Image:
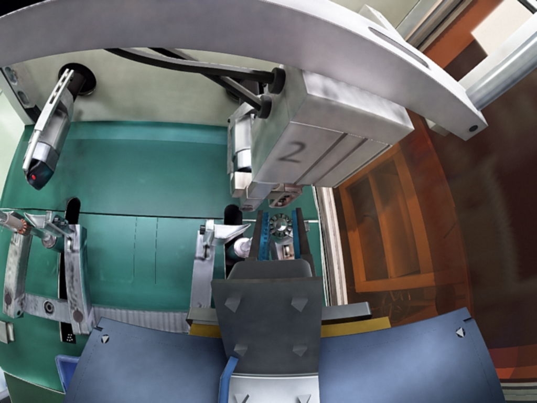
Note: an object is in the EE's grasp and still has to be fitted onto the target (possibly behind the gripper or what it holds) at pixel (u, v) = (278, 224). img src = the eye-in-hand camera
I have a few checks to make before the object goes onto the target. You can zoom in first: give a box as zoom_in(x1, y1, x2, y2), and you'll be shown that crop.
zoom_in(220, 190, 320, 290)
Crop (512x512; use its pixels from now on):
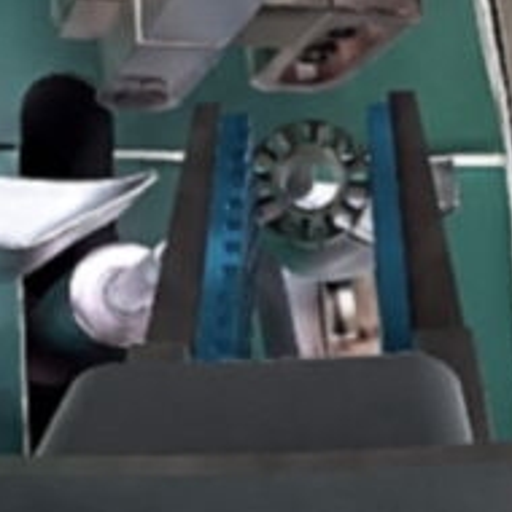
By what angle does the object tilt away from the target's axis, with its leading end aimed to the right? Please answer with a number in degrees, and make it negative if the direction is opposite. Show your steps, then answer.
Leading end at (311, 190)
10 mm back along its center line: (309, 181)
If it were straight, that would be at (337, 173)
The difference has a component of 26.0 px to the left
At about 6.6 px/mm, that's 26.0 / 6.6 = 3.9 mm
Its rear end leans asin(3.9 / 10) = 23° that way, so its leading end points to the right
Final answer: 23
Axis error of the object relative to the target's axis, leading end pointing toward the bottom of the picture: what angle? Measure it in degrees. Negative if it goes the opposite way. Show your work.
Leading end at (311, 190)
10 mm back along its center line: (309, 181)
If it were straight, that would be at (337, 173)
The difference has a component of 7.8 px toward the bottom of the picture
At about 6.8 px/mm, that's 7.8 / 6.8 = 1.1 mm
Its rear end leans asin(1.1 / 10) = 6° that way, so its leading end points toward the top of the picture
Final answer: -6
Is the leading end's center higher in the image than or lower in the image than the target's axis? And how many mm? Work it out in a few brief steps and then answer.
Leading end at (311, 190), target at (296, 174)
Gap along the axis ≈ 5.0 mm
Pushed straight on, it lands at (299, 198)
Its miss has a component of 24.1 px toward the bottom of the picture
Scale that way ≈ 6.27 px/mm
Offset = 24.1 / 6.27 = 3.8 mm
Final answer: Lower, 3.8 mm
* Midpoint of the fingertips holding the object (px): (308, 151)
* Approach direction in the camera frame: [-0.32, 0.34, 0.89]
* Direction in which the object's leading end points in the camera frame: [0.08, 0.25, 0.96]
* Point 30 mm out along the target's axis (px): (377, 116)
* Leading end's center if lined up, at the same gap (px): (308, 165)
